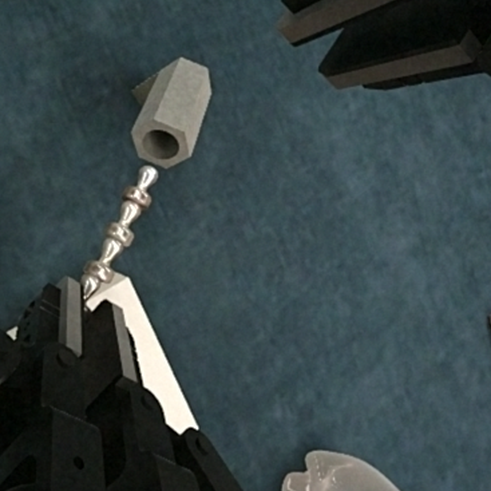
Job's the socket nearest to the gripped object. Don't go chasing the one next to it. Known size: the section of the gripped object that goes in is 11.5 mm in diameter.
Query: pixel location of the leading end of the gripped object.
(151, 169)

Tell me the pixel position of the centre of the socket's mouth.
(160, 145)

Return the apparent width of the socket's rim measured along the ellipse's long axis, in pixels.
38 px

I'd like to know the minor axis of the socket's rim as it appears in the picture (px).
29 px

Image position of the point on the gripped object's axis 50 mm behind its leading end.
(93, 282)

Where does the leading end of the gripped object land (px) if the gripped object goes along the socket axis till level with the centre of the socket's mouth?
(157, 154)

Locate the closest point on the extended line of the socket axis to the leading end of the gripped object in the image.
(154, 160)

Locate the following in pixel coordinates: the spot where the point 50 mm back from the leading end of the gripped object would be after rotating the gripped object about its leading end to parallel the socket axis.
(110, 272)

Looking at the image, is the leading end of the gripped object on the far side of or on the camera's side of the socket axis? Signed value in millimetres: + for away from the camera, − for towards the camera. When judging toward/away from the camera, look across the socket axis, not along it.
5.3

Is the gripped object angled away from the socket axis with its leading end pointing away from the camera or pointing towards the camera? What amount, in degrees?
Towards, 20.1°

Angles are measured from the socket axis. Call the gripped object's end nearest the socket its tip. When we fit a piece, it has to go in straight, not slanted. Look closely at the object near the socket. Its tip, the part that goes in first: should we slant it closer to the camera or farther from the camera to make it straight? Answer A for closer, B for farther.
B

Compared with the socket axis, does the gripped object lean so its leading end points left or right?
Right
